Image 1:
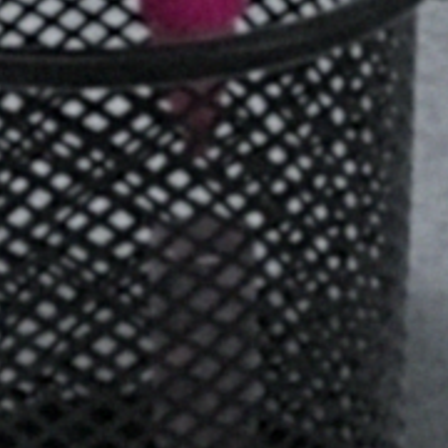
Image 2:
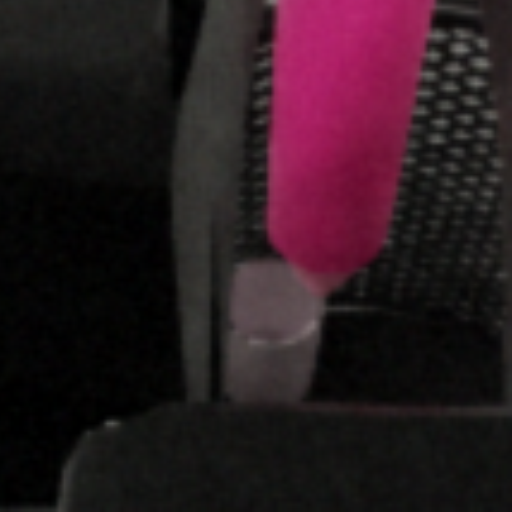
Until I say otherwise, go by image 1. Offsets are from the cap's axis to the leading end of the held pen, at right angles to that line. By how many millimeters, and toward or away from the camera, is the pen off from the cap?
7.9 mm toward the camera.
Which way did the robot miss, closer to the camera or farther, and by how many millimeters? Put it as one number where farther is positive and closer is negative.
-7.9 mm
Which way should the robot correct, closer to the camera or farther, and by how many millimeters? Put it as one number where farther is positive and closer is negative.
+7.9 mm
